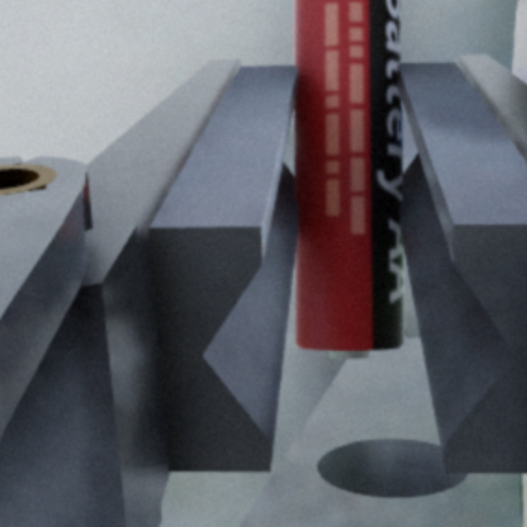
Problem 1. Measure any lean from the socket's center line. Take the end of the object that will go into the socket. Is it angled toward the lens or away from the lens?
Toward the lens

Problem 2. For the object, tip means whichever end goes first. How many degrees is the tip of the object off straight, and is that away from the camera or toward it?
12°, toward the camera

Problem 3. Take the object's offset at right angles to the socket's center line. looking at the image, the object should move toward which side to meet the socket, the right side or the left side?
the right side

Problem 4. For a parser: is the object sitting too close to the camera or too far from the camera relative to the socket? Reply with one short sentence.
It is too far from the camera.

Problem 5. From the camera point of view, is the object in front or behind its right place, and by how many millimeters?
Behind, 3 mm
